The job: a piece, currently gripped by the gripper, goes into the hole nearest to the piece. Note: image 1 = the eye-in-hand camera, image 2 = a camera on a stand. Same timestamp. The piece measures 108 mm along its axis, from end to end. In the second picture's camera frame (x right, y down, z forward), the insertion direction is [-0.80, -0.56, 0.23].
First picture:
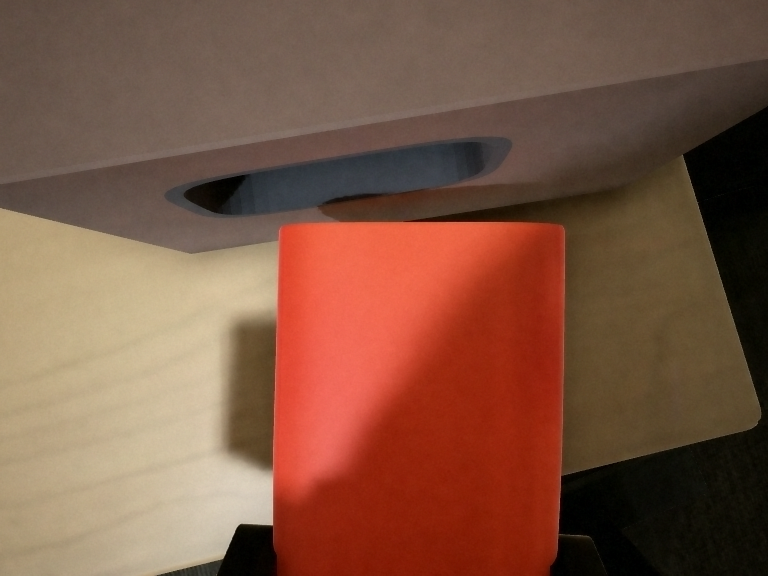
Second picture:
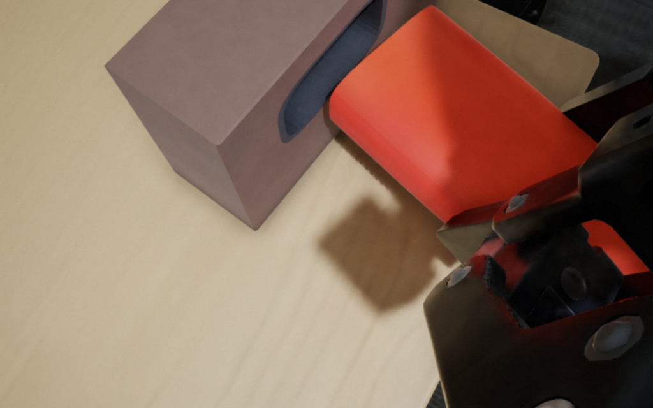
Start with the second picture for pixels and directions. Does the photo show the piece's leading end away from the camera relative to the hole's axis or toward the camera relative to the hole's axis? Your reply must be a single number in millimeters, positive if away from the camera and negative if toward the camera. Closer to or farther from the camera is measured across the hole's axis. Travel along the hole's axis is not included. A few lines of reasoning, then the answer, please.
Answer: The second picture: leading end at [380, 62], hole at [335, 67]
The first picture: leading end at [418, 230], hole at [342, 183]
Let g be the gap along the axis, d the offset away from the second picture's camera, and s the offset downward in the second picture
s ≈ -7.5 mm
In the second picture it looks 10.0 mm out along the axis: 0.94 g + 0.33 d + 0.01 s = 10.0
In the first picture it looks 10.5 mm across the axis (right is positive): 0.56 d - 0.83 s = 10.5
Solving: g = 8.0 mm, d = 7.6 mm
So: 7.6
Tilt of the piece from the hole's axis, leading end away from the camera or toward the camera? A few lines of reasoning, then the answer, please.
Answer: If it were straight, the piece would be seen about 74° from end-on
It's seen about 70° from end-on
Its tail end leans 74 - 70 = 4° toward the camera, so its leading end points away from the camera
So: Away
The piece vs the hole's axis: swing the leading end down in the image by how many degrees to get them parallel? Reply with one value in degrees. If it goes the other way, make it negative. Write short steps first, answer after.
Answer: Leading end at [380, 62]
50 mm back along its center line: [522, 184]
If it were straight, that would be at [541, 161]
The difference has a component of 28.7 px down in the image
At about 4.04 px/mm, that's 28.7 / 4.04 = 7.1 mm
Its tail end leans asin(7.1 / 50) = 8° that way, so its leading end points up in the image
So: 8
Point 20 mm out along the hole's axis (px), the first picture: [361, 319]
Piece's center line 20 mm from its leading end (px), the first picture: [416, 363]
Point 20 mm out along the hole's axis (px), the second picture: [396, 106]
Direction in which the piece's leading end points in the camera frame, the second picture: [-0.69, -0.67, 0.26]
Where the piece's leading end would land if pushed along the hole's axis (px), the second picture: [357, 47]
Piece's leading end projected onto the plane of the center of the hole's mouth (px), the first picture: [411, 178]
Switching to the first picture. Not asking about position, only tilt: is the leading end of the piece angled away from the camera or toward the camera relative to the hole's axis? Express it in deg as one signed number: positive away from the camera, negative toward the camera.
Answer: -1
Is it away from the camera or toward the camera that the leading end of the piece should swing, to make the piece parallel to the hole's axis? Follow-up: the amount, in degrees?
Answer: 1 degree away
